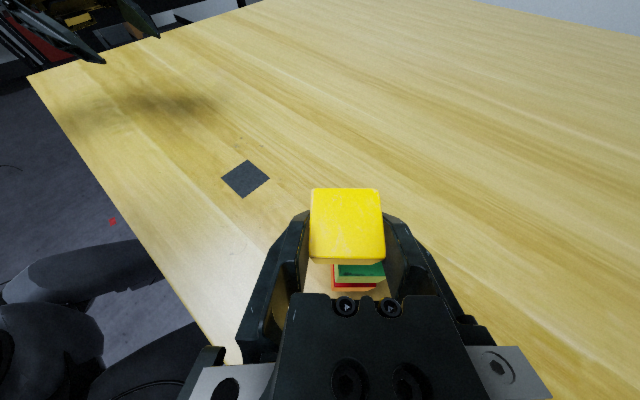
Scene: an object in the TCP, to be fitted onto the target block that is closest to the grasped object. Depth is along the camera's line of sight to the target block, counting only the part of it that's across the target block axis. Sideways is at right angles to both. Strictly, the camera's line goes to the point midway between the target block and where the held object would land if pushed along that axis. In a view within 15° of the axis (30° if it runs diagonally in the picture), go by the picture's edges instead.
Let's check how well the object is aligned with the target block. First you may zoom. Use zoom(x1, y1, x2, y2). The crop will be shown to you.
zoom(230, 180, 380, 330)
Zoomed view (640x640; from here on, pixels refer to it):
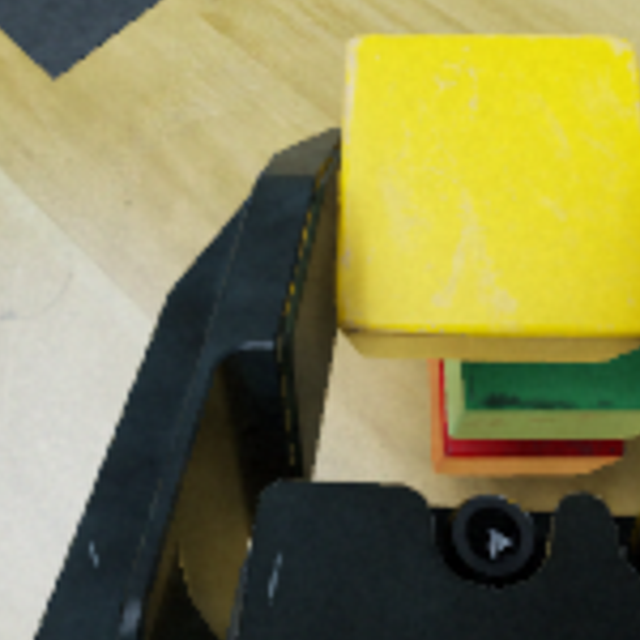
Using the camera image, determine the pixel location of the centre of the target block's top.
[566, 296]
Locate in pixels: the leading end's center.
[476, 239]
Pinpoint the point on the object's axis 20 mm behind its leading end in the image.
[484, 211]
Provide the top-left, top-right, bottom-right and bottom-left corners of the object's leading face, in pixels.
[364, 129], [585, 130], [604, 363], [357, 359]
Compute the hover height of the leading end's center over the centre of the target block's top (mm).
16.2
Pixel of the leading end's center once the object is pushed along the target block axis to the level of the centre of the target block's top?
[467, 269]
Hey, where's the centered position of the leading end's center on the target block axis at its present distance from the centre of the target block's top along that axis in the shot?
[585, 268]
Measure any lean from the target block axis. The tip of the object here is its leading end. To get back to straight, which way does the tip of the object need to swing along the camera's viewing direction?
Toward the camera
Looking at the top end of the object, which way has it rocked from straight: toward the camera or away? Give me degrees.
Toward the camera, 8°
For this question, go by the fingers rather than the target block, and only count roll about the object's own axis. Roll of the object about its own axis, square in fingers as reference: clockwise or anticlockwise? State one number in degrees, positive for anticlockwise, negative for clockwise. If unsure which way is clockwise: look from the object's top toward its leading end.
1
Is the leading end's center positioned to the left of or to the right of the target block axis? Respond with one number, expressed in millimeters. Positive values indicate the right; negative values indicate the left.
-18.3
